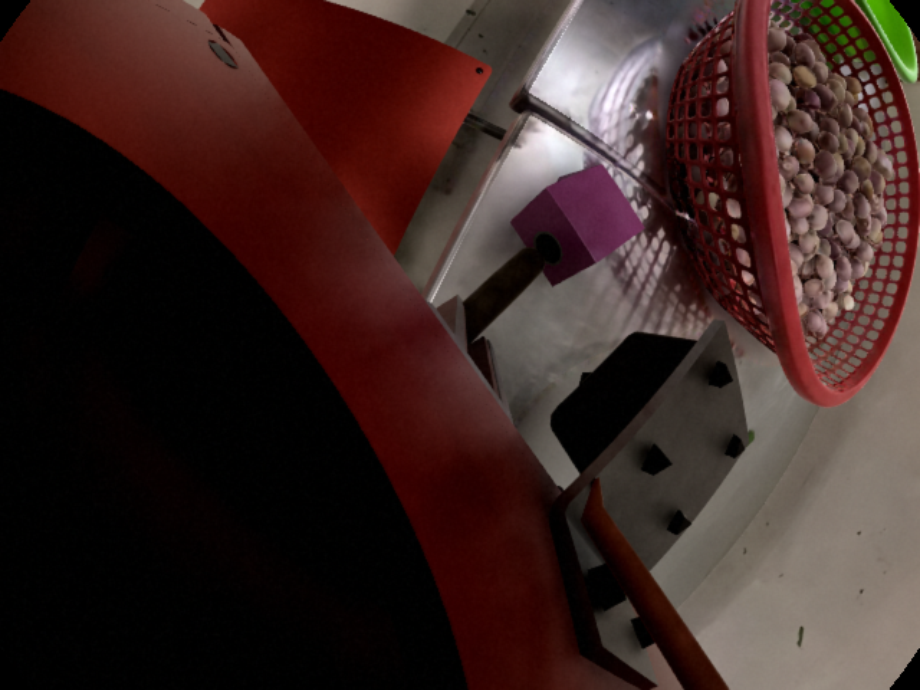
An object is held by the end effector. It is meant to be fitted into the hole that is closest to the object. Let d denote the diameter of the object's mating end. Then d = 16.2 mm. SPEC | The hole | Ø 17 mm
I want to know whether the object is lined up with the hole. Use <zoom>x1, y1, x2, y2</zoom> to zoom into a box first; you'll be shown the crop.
<zoom>430, 170, 610, 350</zoom>
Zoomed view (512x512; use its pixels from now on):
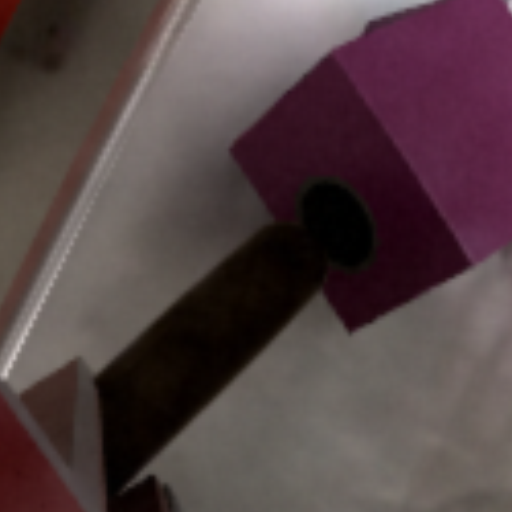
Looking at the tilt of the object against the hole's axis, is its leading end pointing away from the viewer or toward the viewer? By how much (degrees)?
7 deg away
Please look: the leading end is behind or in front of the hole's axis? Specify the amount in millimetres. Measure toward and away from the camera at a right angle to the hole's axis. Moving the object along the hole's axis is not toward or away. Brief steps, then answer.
Leading end at (297, 252), hole at (336, 224)
Gap along the axis ≈ 9.8 mm
Pushed straight in, it lands at (331, 231)
Its miss has a component of 7.9 px away from the viewer
Scale that way ≈ 3.52 px/mm
Offset = 7.9 / 3.52 = 2.2 mm
=> 2.2 mm behind
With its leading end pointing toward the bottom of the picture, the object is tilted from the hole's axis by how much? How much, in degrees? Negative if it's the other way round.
-9
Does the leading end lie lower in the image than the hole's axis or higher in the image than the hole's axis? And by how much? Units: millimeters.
0.7 mm lower
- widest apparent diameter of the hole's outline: 92 px
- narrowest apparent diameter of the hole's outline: 60 px
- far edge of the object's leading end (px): (273, 267)
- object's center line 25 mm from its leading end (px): (223, 323)
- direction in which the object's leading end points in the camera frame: [0.62, -0.62, 0.48]
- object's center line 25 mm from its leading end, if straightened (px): (201, 310)
